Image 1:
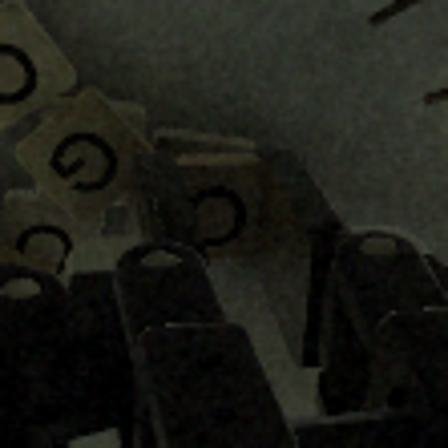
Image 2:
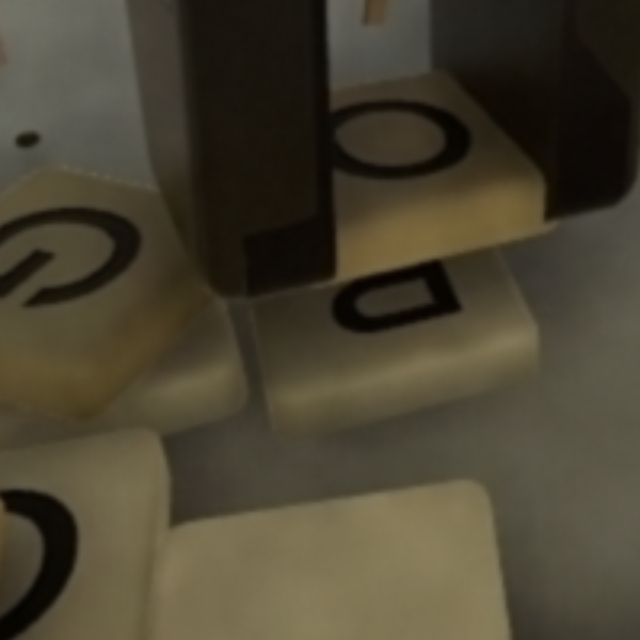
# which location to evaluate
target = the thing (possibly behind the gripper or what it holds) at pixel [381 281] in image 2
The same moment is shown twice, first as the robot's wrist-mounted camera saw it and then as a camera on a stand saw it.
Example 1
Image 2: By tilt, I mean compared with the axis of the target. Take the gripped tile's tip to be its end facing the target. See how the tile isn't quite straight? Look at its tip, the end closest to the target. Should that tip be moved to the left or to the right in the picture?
Right

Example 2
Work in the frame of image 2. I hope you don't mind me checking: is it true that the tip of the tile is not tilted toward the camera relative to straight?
No

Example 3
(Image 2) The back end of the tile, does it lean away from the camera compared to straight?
Yes

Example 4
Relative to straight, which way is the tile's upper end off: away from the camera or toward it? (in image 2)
Its upper end is off away from the camera.

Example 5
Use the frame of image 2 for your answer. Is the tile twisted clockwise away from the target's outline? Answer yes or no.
No

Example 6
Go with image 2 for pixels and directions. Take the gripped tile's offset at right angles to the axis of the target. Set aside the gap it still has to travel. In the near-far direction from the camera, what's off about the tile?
It's too far from the camera.

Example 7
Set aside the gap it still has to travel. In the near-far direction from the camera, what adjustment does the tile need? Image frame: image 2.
Move it nearer the camera.

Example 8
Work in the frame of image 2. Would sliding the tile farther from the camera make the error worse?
Yes

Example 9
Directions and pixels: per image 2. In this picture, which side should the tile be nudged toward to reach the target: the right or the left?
It should be nudged toward the left.
